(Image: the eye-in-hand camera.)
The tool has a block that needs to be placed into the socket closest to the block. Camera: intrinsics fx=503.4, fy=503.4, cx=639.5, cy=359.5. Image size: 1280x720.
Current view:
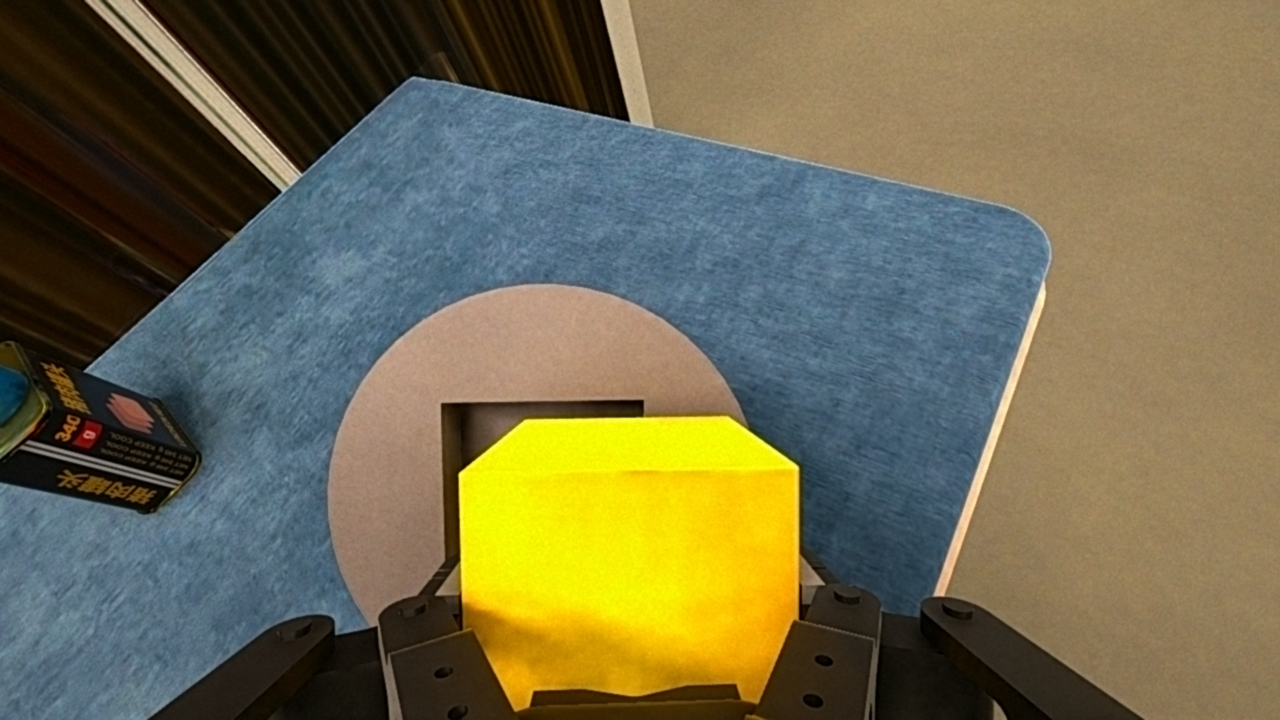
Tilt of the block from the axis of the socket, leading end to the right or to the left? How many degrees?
Left, 2°
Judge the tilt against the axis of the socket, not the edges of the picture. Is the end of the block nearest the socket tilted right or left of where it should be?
left
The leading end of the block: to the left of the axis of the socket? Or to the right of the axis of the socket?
Right
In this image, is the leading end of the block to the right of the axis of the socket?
Yes
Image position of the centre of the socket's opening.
[544, 501]
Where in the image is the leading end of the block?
[628, 518]
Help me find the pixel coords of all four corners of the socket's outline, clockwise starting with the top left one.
[440, 402], [644, 399], [647, 599], [445, 603]
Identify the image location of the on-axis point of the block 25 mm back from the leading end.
[629, 548]
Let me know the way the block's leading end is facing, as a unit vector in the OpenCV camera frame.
[-0.03, -0.04, 1.00]
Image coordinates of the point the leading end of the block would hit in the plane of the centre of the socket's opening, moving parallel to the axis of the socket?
[628, 516]
